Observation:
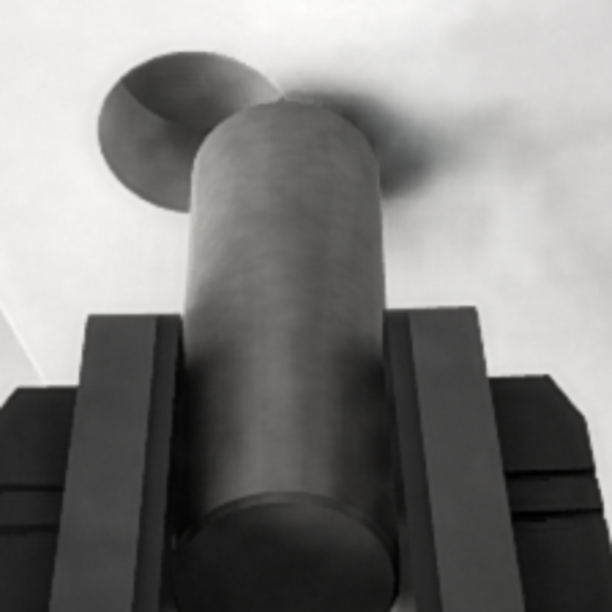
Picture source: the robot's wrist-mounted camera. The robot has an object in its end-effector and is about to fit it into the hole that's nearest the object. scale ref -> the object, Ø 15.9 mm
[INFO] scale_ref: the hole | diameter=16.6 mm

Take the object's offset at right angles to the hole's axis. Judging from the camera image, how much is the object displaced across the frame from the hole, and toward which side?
8 mm toward the right
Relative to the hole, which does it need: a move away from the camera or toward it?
toward
